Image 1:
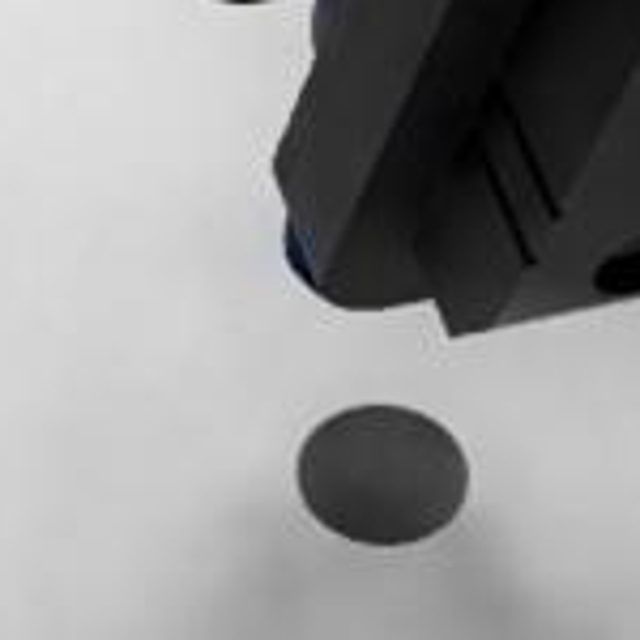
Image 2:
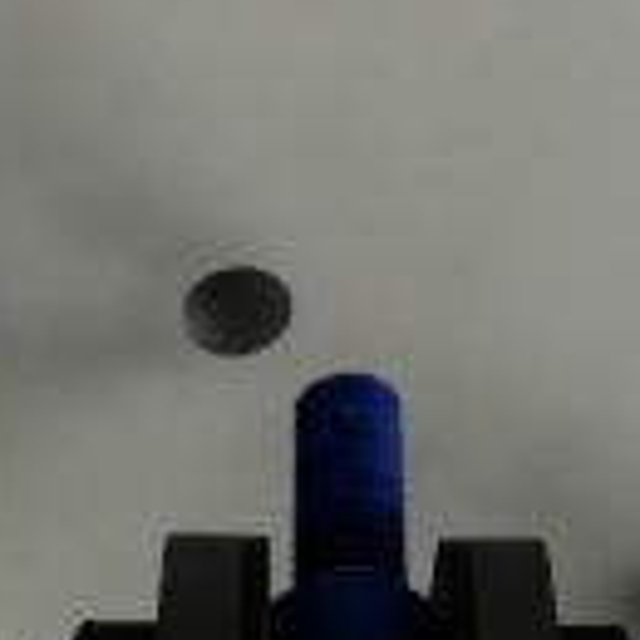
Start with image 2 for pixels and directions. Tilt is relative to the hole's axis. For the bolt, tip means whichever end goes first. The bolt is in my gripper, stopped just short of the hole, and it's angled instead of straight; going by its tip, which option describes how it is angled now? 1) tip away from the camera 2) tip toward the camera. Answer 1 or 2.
2

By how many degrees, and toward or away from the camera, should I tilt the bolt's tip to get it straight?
4 degrees, away from the camera.

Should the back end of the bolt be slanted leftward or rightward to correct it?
It should be slanted rightward.

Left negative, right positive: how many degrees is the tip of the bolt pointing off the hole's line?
13°

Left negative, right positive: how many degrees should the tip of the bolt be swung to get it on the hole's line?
-13°

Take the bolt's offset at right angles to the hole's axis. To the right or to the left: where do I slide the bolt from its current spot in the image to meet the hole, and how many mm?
To the left, 6.4 mm

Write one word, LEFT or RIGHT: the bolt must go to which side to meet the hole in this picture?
LEFT

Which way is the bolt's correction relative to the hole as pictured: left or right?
Left

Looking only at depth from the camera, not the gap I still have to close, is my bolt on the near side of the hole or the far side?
It's on the far side.

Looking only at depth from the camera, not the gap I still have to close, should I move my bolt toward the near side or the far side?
Toward the near side.

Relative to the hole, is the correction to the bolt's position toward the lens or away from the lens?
Toward the lens
